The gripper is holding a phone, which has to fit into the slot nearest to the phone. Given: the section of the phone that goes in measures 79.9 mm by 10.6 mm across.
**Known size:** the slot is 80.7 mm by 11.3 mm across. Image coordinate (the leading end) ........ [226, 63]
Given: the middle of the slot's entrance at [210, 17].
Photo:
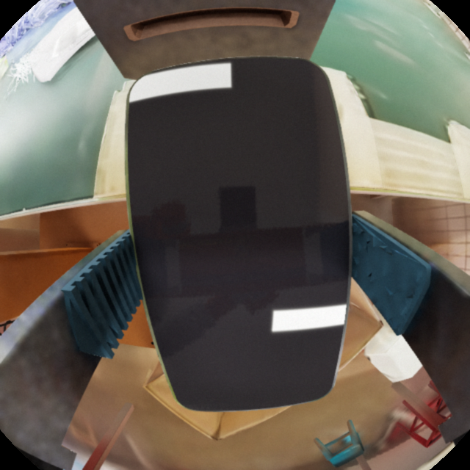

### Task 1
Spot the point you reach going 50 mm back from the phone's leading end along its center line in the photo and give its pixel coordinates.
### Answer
[237, 180]
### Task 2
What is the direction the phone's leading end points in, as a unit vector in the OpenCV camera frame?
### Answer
[-0.09, -0.99, -0.12]
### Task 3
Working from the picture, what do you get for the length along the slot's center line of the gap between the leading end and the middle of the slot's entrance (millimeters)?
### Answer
39.3 mm
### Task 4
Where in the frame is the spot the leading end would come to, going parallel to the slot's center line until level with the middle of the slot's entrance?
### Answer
[222, 18]
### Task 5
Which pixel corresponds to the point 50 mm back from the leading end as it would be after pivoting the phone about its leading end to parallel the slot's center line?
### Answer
[234, 176]
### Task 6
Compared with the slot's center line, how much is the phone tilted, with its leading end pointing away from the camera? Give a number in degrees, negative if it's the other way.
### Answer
-8
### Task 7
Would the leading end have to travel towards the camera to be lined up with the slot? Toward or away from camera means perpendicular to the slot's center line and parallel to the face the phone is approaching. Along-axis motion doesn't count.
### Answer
Yes
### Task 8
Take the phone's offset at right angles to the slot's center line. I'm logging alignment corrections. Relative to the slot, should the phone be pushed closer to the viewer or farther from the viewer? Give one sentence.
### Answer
It should be pushed closer to the viewer.
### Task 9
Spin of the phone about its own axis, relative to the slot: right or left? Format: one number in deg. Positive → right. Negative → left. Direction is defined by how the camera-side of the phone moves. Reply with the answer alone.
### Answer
-2
